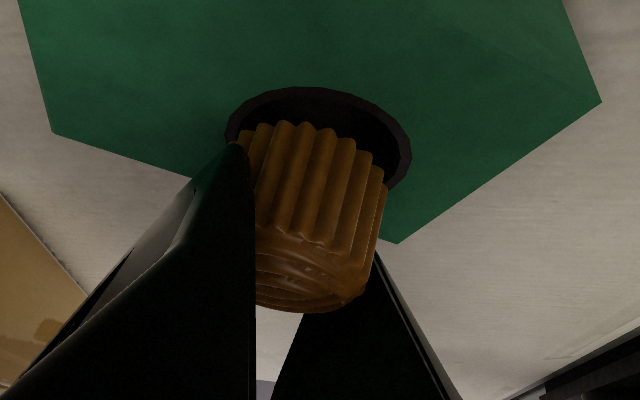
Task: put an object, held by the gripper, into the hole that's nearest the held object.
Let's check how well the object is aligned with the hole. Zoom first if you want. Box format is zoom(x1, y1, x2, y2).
zoom(110, 0, 490, 380)
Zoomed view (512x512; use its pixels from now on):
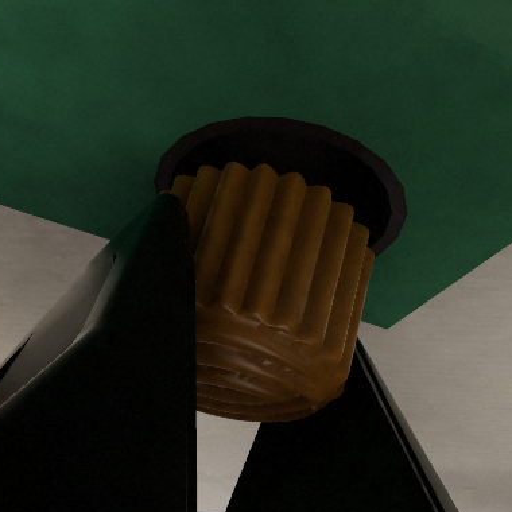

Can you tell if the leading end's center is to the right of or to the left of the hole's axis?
left

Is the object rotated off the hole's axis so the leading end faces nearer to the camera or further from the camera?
further

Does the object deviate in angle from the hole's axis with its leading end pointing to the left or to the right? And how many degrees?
right, 5 degrees

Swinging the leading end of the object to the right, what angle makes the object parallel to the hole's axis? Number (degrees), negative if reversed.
-5

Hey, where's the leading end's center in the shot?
(262, 243)

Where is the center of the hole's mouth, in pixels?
(279, 210)

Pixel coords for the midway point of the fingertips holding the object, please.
(195, 347)

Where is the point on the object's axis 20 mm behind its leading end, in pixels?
(224, 372)

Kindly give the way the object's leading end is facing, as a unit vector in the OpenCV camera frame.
[0.19, -0.75, 0.64]

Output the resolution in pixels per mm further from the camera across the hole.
4.5

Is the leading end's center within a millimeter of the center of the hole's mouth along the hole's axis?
no

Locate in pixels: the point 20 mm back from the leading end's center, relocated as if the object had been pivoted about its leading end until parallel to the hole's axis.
(237, 383)

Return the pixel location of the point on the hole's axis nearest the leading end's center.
(273, 243)

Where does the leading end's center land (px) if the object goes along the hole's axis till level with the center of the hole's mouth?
(268, 210)

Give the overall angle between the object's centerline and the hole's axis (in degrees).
8 degrees
